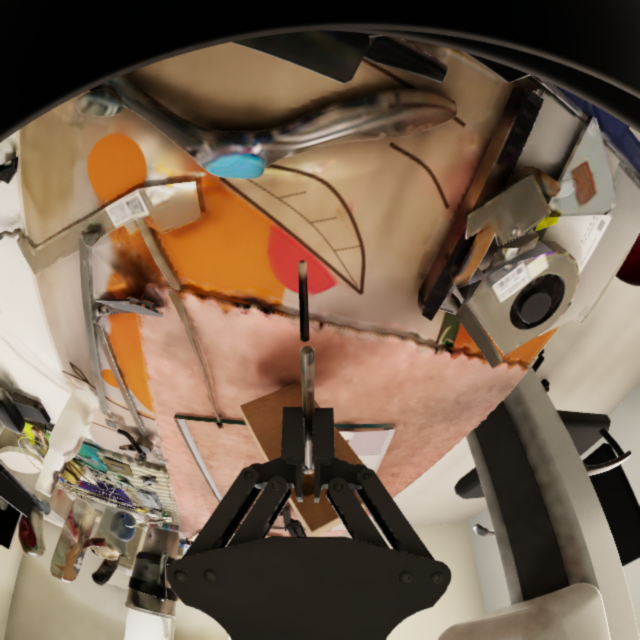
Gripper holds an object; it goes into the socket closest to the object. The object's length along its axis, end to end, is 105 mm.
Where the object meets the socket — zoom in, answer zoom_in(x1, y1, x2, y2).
zoom_in(270, 410, 390, 530)
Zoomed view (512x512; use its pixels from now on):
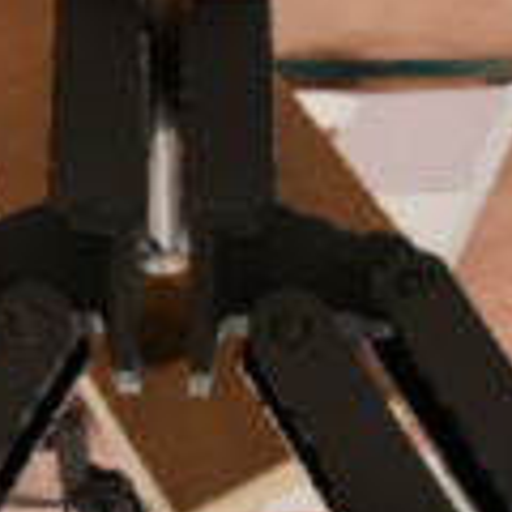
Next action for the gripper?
Move the object 2 mm left and 3 mm away from the camera. Then slide it straight in.
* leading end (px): [165, 244]
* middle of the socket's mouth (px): [152, 321]
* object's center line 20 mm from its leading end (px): [162, 153]
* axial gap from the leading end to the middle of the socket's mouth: 29 mm
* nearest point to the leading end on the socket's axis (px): [145, 225]
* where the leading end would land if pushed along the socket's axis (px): [170, 338]
